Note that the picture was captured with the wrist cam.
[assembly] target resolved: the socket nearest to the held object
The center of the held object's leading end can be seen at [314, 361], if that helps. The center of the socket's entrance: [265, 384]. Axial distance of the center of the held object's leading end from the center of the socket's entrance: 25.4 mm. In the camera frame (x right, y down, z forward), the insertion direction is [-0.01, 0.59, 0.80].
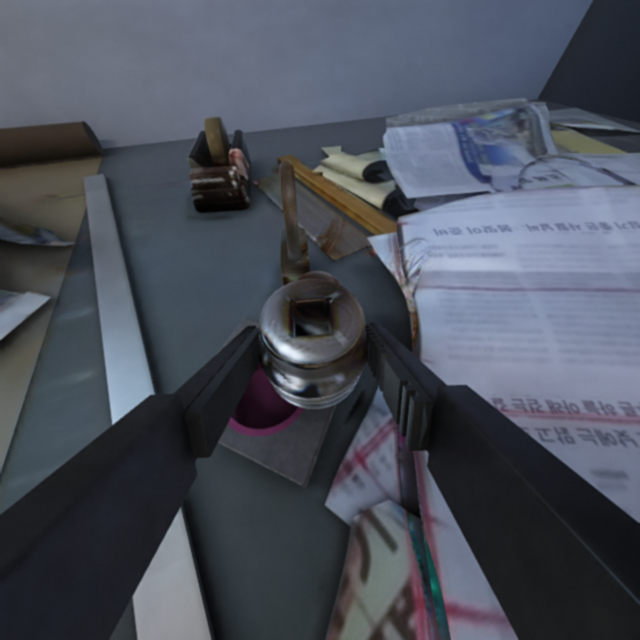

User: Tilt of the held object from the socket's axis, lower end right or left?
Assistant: right
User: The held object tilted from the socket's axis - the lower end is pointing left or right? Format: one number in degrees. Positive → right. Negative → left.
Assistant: 2
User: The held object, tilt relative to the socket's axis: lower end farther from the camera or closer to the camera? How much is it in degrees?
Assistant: 4° farther
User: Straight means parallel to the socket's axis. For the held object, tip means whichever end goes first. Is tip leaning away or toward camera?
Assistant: away
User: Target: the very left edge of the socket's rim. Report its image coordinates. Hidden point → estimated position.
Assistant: [222, 397]
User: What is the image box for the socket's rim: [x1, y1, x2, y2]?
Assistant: [223, 349, 305, 428]
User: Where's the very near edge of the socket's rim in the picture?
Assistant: [272, 426]
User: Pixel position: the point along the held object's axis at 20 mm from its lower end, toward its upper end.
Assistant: [313, 341]
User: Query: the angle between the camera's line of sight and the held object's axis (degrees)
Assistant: 22
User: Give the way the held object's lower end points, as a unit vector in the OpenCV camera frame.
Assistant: [0.00, 0.53, 0.85]
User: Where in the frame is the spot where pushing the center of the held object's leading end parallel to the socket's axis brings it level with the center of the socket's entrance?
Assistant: [314, 381]
